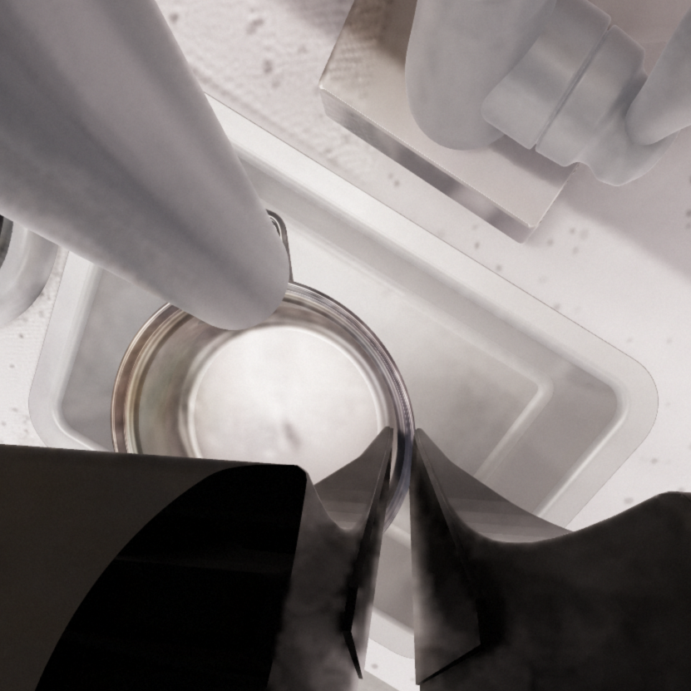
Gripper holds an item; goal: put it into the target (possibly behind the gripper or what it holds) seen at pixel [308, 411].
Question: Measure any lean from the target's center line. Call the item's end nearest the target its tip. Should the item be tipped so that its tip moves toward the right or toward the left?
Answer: Its tip should move toward the right.
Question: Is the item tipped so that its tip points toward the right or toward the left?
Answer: Its tip points toward the left.
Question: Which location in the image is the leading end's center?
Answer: [284, 427]
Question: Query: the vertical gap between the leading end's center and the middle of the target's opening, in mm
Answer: 35
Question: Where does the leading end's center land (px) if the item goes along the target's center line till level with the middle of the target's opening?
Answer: [307, 410]
